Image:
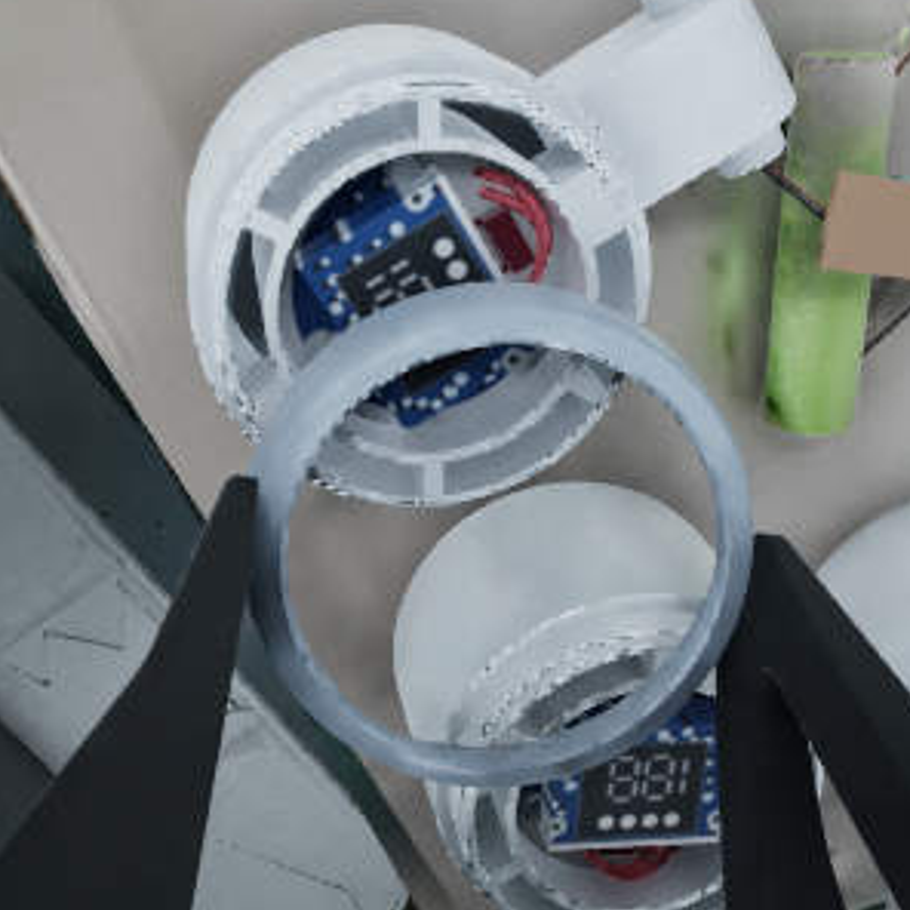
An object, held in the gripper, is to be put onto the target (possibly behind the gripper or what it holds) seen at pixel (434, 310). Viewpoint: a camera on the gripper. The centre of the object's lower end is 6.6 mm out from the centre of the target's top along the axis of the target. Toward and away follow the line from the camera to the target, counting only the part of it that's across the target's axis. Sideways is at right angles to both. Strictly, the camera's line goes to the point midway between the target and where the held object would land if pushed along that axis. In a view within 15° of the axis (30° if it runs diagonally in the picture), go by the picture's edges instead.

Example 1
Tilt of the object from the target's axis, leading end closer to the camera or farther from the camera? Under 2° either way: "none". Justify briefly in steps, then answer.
If it were straight, the object would be seen about 29° from end-on
It's seen about 21° from end-on
Its back end leans 29 - 21 = 8° closer to the camera, so its leading end points farther from the camera
So: farther
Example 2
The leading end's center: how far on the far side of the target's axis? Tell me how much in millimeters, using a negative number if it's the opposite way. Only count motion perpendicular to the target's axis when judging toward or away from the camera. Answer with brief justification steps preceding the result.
Leading end at [490, 528], target at [434, 310]
Gap along the axis ≈ 6.6 mm
Pushed straight on, it lands at [479, 505]
Its miss has a component of 192.7 px farther from the camera
Scale that way ≈ 7.56 px/mm
Offset = 192.7 / 7.56 = 25.5 mm
So: 25.5
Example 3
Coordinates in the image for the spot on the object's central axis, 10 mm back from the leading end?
[505, 557]
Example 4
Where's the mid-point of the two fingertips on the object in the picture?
[497, 535]
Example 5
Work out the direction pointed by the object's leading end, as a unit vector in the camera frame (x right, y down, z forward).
[-0.07, -0.21, 0.98]
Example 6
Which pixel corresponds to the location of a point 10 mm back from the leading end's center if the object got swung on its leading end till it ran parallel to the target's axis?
[510, 567]
